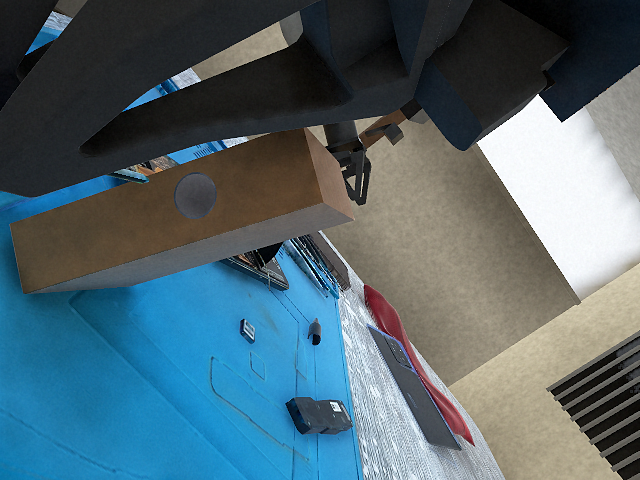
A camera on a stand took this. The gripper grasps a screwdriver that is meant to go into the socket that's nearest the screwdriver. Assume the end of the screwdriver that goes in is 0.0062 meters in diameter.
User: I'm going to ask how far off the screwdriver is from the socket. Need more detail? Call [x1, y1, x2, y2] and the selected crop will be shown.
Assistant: [110, 120, 240, 250]
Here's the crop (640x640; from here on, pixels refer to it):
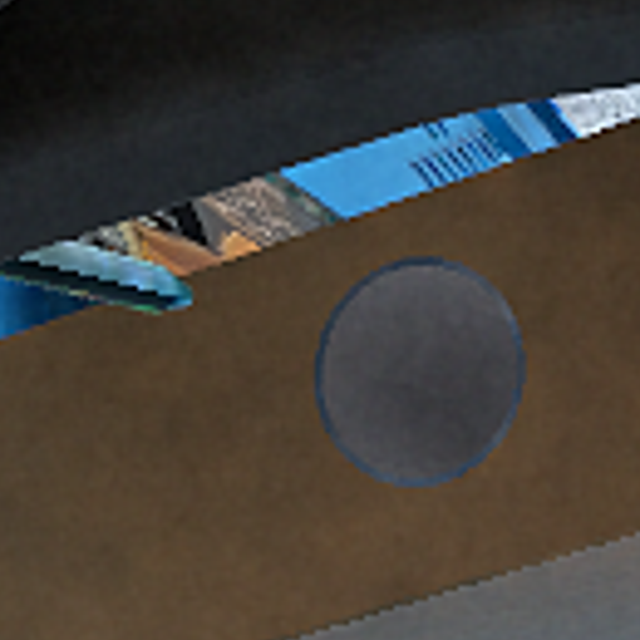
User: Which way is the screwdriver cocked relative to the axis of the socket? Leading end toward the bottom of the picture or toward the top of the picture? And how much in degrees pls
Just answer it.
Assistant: Up, 1°
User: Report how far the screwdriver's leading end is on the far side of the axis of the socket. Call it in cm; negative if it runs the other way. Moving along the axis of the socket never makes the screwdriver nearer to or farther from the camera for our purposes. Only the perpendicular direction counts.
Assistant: 0.49
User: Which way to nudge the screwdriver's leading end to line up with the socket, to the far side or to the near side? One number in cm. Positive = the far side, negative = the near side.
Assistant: -0.49
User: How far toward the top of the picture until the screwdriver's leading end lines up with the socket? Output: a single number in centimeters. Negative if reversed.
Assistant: -0.04
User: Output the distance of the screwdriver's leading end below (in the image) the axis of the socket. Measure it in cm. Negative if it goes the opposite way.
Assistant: -0.04
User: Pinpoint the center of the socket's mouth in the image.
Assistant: [418, 371]
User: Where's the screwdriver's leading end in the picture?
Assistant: [188, 297]
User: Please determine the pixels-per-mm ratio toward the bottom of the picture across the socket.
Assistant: 17.6
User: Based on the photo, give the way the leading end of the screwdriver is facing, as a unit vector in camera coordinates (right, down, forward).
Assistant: [0.23, 0.03, 0.97]
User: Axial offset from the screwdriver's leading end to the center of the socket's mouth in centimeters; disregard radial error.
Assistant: 1.55 cm
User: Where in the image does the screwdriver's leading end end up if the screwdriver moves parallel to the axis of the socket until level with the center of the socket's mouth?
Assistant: [345, 343]
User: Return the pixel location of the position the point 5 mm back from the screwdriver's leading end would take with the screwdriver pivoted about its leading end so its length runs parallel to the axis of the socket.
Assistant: [129, 279]
